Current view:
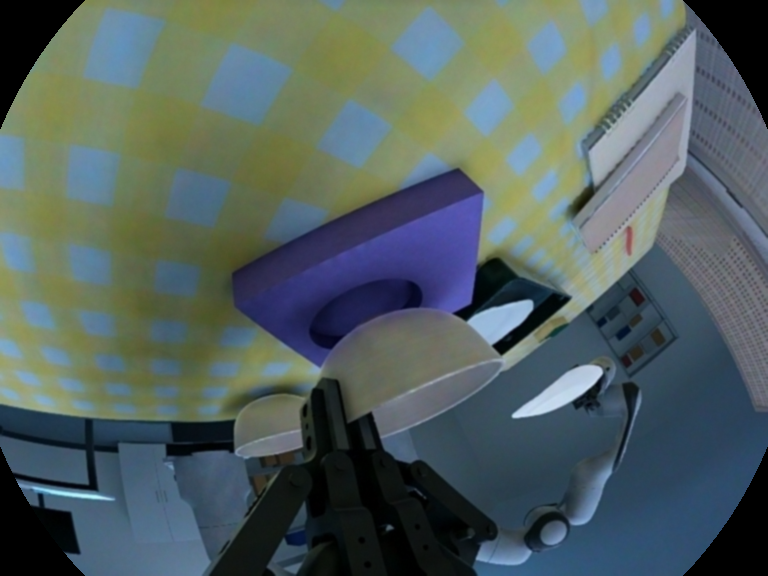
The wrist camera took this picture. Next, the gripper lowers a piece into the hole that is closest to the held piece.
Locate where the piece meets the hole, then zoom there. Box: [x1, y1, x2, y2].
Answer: [240, 210, 500, 470]
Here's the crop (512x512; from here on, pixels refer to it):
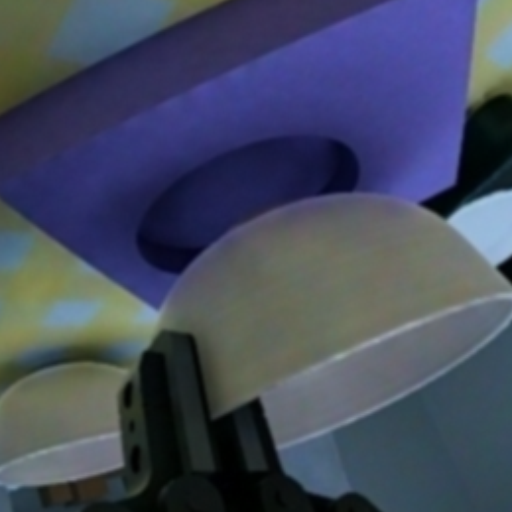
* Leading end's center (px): (276, 239)
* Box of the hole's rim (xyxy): [136, 135, 358, 275]
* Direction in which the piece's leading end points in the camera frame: [-0.37, -0.74, 0.56]
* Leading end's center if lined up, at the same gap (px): (267, 249)
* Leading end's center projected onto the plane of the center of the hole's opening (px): (261, 204)
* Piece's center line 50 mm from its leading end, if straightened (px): (337, 373)
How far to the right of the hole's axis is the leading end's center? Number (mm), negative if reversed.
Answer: 4.3
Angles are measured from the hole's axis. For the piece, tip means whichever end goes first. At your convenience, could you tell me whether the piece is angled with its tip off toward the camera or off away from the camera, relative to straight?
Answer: Away
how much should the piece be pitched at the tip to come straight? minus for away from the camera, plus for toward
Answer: +2°
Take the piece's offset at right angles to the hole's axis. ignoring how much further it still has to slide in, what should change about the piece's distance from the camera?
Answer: make it farther
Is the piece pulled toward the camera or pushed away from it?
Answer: pulled
